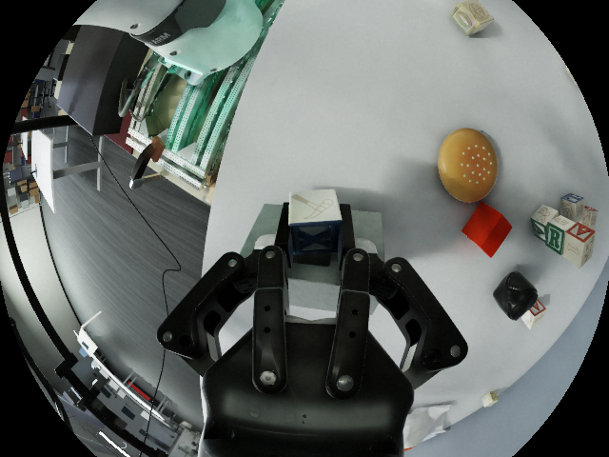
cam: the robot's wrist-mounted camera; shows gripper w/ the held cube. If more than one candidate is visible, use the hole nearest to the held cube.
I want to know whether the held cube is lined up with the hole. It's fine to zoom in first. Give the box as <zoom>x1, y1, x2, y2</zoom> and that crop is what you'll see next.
<zoom>250, 170, 360, 280</zoom>
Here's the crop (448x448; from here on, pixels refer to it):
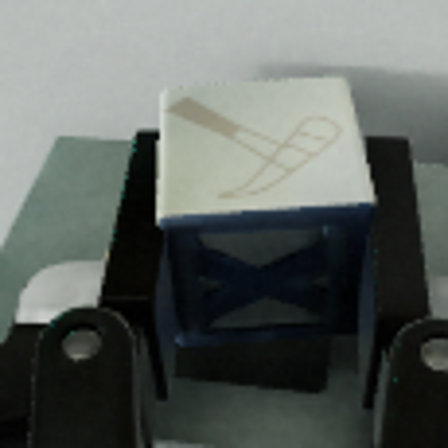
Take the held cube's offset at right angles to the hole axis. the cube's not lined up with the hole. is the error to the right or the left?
to the right
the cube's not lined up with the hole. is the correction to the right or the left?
to the left
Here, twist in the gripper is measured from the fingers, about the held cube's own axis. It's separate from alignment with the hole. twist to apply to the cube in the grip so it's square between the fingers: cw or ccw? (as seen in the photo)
cw
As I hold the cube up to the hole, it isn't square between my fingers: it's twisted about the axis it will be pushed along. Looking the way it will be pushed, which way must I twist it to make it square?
Clockwise
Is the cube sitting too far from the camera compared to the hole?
Yes
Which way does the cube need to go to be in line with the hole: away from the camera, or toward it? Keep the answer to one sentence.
It needs to go toward the camera.
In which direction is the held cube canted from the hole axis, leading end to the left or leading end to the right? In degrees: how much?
Left, 1°
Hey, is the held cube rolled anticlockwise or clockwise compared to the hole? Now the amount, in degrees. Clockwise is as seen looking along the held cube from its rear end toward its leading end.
Anticlockwise, 13°
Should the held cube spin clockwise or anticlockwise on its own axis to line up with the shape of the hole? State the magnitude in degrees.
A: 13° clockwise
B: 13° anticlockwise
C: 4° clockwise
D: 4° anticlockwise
A
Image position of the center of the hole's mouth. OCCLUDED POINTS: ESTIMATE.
(241, 304)
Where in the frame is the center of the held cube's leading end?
(264, 272)
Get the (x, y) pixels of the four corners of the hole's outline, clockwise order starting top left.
(172, 227), (346, 244), (324, 395), (125, 371)
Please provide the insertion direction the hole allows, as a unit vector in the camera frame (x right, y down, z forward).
[0.06, 0.70, 0.71]
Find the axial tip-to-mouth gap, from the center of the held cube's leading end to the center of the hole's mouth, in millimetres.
1.9 mm
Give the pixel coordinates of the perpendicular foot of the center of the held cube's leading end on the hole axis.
(241, 297)
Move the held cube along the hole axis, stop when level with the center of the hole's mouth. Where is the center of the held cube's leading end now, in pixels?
(265, 280)
